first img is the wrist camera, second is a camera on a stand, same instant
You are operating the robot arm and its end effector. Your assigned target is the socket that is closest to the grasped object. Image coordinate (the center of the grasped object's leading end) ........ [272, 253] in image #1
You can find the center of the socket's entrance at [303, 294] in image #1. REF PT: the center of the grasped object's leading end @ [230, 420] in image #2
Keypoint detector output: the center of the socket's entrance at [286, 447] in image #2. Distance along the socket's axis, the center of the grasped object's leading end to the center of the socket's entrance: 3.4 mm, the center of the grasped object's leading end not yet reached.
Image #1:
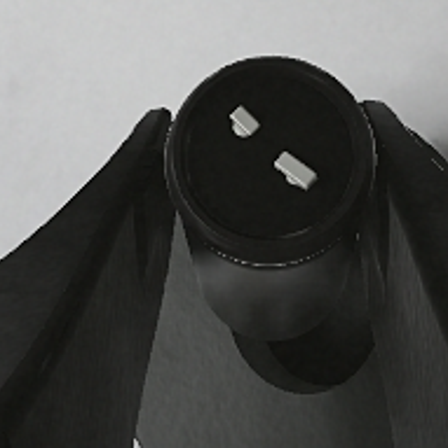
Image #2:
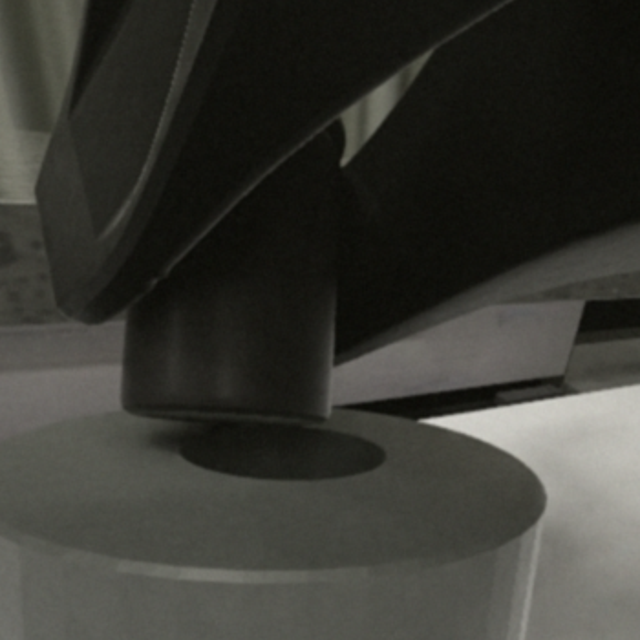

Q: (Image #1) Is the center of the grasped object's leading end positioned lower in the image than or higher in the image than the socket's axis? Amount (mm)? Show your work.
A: Leading end at [272, 253], socket at [303, 294]
Gap along the axis ≈ 3.4 mm
Pushed straight in, it lands at [276, 255]
Its miss has a component of 39.6 px up in the image
Scale that way ≈ 6.3 px/mm
Offset = 39.6 / 6.3 = 6.3 mm
=> Higher, 6.3 mm
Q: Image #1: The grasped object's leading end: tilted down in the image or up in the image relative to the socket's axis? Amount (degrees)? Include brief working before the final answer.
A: Leading end at [272, 253]
30 mm back along its center line: [271, 186]
If it were straight, that would be at [231, 229]
The difference has a component of 43.5 px up in the image
At about 7.4 px/mm, that's 43.5 / 7.4 = 5.9 mm
Its back end leans asin(5.9 / 30) = 11° that way, so its leading end points down in the image
=> Down, 11°
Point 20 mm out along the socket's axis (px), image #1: [282, 286]
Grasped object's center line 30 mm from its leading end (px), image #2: [242, 213]
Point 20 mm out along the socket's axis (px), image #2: [294, 304]
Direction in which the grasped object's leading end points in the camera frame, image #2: [-0.04, 1.00, -0.07]
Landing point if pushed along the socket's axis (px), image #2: [229, 443]
